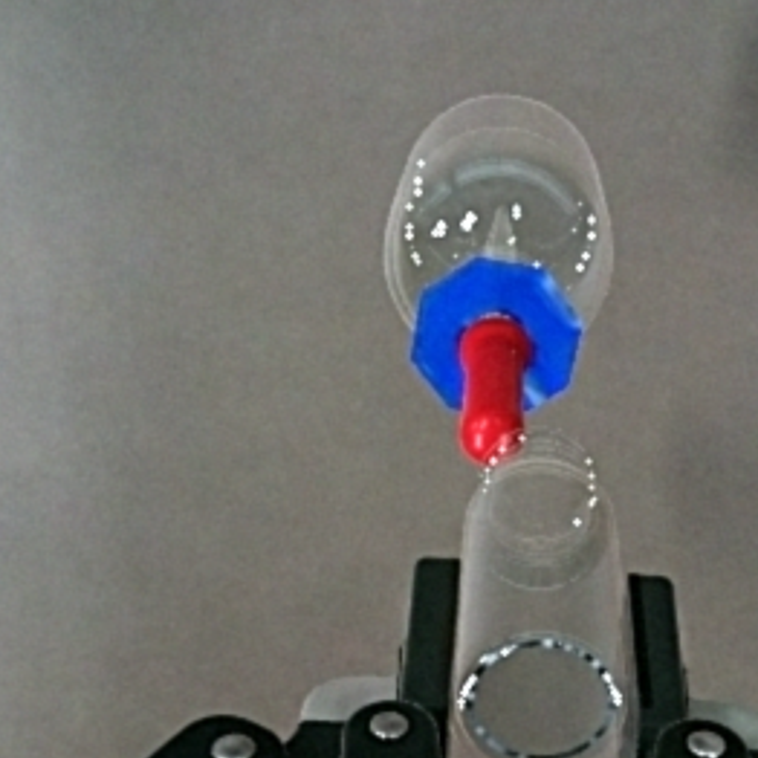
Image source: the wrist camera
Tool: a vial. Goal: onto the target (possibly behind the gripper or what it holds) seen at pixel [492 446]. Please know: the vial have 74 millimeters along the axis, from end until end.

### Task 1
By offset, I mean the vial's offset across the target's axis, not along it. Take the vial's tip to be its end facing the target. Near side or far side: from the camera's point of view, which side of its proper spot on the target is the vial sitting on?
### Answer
Far side

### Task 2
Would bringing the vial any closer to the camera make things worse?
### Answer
No

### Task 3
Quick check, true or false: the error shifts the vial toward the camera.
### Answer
False

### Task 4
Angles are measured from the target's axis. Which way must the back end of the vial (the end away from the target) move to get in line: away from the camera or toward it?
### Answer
Away from the camera

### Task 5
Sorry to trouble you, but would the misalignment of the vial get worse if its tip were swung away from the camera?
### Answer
Yes

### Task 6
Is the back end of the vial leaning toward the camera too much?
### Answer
Yes

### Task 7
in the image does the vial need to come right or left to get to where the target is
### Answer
left

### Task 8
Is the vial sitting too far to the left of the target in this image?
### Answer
No
